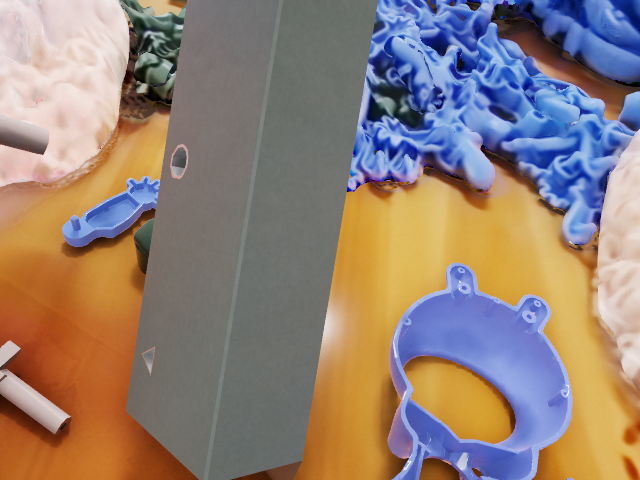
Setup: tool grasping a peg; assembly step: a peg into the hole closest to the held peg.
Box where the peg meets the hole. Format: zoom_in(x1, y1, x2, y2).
zoom_in(0, 20, 330, 350)
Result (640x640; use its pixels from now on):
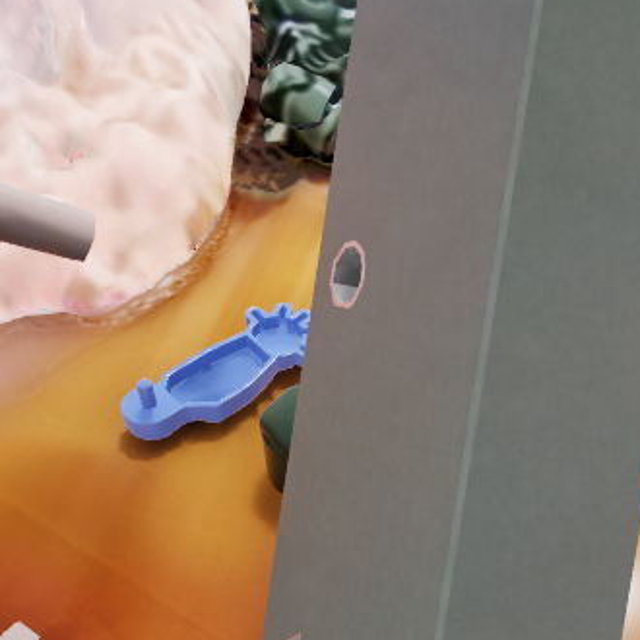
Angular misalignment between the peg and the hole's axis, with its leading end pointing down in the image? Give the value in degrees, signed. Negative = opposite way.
5
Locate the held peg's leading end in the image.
(84, 238)
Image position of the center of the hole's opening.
(347, 275)
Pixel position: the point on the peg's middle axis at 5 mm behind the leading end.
(38, 224)
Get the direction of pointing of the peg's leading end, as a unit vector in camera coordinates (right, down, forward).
[0.66, 0.17, 0.73]
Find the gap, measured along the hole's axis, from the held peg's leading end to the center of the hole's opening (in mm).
32.5
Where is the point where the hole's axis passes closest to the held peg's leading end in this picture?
(91, 221)
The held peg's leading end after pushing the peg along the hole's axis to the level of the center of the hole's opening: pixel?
(338, 289)
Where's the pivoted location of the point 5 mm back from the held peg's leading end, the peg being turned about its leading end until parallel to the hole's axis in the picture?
(36, 228)
